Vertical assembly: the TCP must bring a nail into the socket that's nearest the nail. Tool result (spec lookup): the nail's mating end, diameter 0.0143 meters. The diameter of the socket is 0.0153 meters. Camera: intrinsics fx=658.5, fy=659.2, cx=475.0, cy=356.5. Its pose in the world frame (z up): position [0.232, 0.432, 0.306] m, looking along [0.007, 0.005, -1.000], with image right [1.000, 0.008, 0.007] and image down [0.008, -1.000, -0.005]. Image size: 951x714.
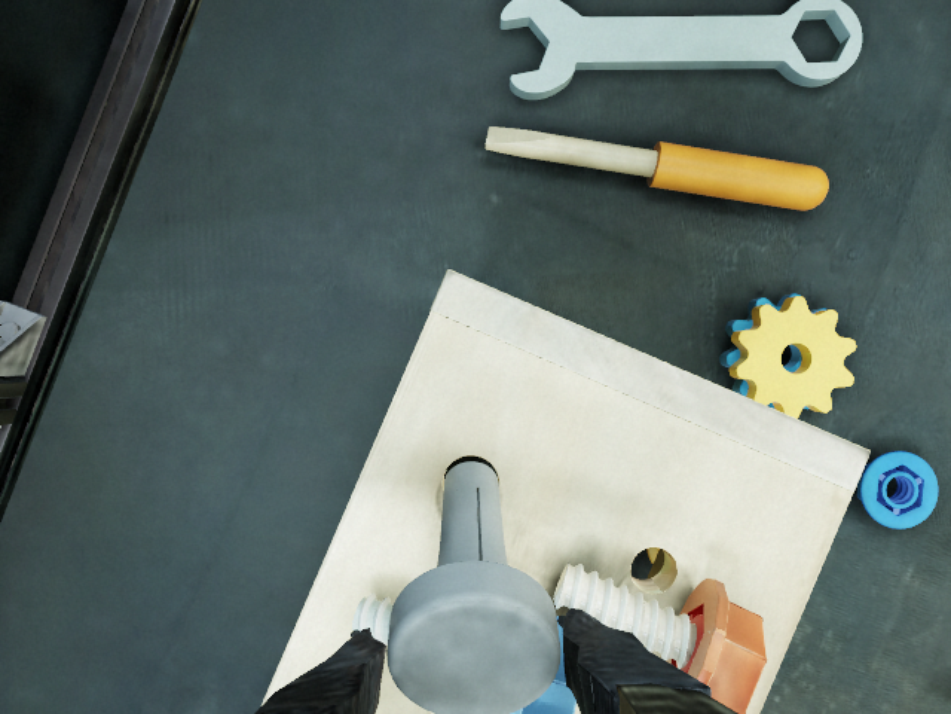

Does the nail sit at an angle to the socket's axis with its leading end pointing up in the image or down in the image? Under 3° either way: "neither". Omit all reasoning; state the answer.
Up

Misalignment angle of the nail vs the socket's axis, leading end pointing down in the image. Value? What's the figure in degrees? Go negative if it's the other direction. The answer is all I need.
-26

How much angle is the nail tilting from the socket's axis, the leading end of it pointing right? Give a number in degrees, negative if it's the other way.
-1

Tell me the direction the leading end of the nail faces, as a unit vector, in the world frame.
[-0.01, 0.44, -0.90]

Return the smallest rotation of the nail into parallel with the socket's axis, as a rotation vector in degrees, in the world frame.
[-26, -1, 0]

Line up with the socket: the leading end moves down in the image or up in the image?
Down

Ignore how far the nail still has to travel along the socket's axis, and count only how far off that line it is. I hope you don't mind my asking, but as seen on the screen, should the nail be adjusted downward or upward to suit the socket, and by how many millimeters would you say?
Downward, 1.6 mm

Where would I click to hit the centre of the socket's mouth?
[470, 484]

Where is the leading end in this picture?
[471, 483]

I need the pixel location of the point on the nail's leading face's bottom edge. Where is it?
[471, 505]

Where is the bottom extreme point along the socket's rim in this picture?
[470, 512]

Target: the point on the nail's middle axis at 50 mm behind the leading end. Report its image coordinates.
[473, 643]

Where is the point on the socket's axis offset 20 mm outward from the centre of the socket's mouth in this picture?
[470, 499]

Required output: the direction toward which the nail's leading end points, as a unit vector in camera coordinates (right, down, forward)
[-0.02, -0.44, 0.90]

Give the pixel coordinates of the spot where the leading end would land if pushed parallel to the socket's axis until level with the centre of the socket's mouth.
[471, 477]

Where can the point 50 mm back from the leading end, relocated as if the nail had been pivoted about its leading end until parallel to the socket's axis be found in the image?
[471, 534]
